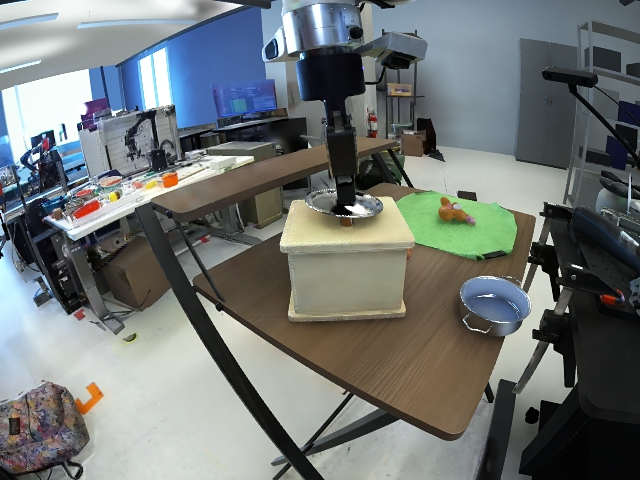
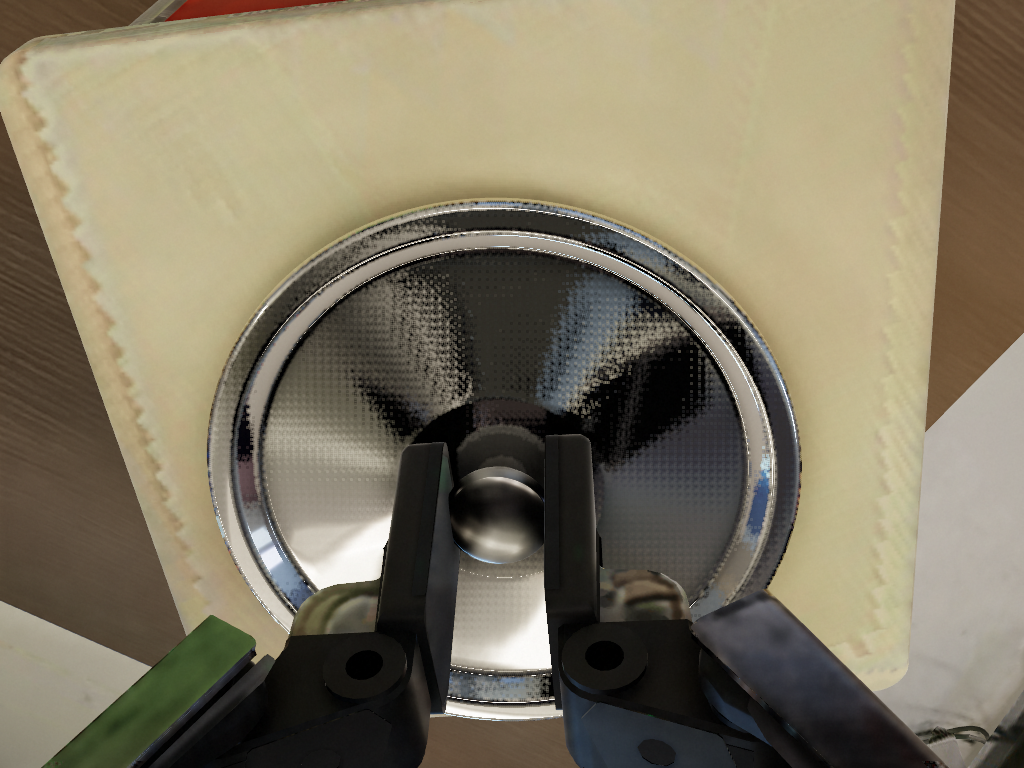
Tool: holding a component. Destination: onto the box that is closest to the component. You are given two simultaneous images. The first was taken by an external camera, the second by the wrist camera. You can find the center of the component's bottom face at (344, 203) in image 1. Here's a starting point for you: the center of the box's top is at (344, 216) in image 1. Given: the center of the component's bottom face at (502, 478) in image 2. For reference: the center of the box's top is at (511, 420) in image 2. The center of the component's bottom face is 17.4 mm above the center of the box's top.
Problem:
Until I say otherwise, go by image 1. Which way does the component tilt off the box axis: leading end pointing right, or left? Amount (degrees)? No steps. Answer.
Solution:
6° left
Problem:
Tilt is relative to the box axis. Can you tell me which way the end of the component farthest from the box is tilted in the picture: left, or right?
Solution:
Right
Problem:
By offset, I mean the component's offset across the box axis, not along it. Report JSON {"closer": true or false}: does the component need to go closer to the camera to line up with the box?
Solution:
{"closer": true}
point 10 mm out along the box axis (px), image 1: (344, 209)
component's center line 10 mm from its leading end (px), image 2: (499, 509)
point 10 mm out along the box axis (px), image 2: (509, 452)
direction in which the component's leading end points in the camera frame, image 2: [0.05, -0.42, 0.90]
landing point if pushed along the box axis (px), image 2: (506, 421)
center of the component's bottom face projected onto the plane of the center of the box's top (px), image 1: (344, 216)
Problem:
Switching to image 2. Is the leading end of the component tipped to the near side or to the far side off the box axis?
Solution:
far side
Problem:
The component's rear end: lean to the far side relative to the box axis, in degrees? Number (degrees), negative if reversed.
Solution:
-6
